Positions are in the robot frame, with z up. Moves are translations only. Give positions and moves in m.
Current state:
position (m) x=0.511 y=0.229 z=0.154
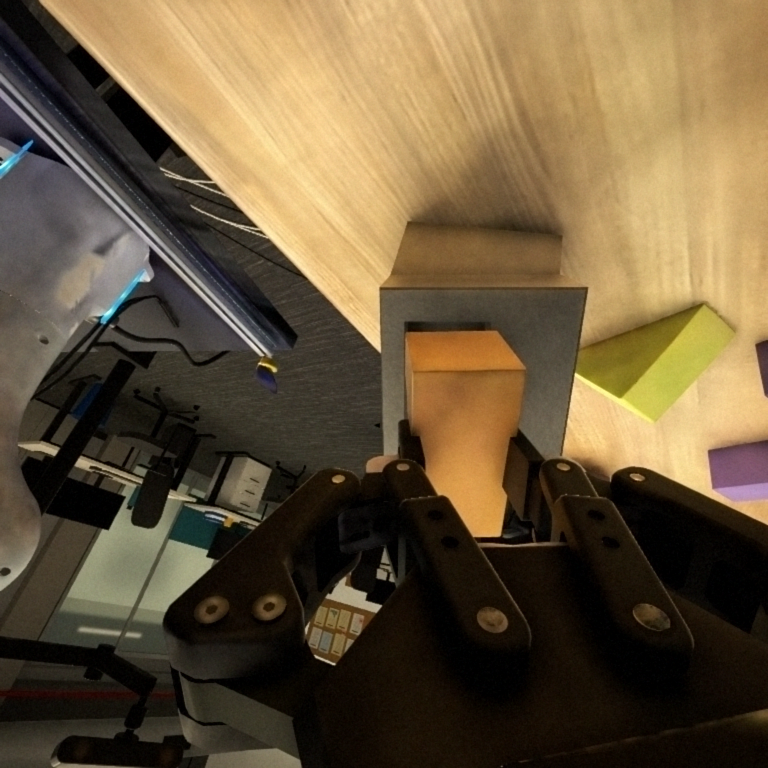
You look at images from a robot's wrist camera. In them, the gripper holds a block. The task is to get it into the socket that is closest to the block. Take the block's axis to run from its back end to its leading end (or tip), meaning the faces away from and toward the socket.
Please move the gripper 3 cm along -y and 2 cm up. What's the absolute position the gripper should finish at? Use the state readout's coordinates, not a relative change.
x=0.511 y=0.199 z=0.174
